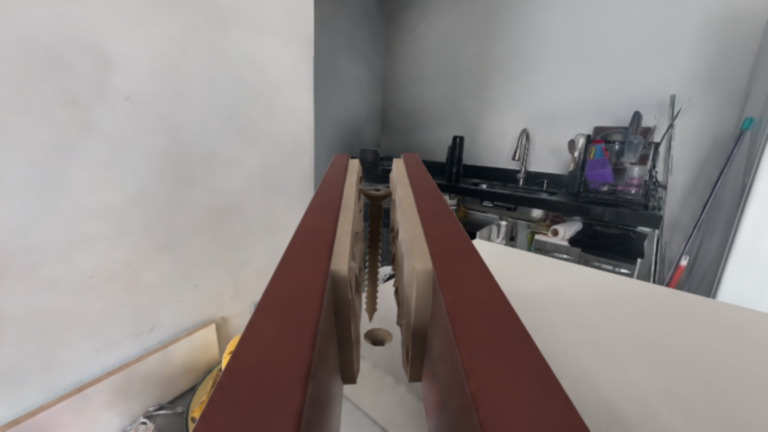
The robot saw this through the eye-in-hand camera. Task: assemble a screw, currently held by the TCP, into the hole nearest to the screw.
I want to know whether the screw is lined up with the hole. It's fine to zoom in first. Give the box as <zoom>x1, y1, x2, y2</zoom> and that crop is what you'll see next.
<zoom>280, 200, 480, 400</zoom>
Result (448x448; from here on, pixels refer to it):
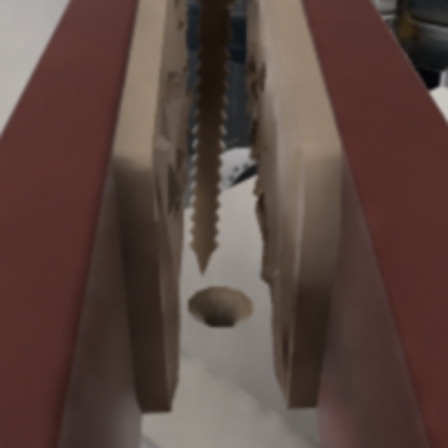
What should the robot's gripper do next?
Swing the screw's top 6° further from the camera, pivoting on its leading end. Move the screw 2.4 mm to the right and 1.7 mm nearer to the camera. Then guide it straight in.
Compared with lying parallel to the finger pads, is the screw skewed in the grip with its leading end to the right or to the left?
left
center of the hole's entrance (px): (220,306)
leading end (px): (202,277)
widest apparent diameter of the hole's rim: 55 px
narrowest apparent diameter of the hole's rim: 35 px
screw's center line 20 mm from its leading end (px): (209,126)
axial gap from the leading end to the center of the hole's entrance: 2.6 mm
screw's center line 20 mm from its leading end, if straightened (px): (209,118)
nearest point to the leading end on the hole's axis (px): (221,286)
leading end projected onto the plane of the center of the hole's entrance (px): (201,296)
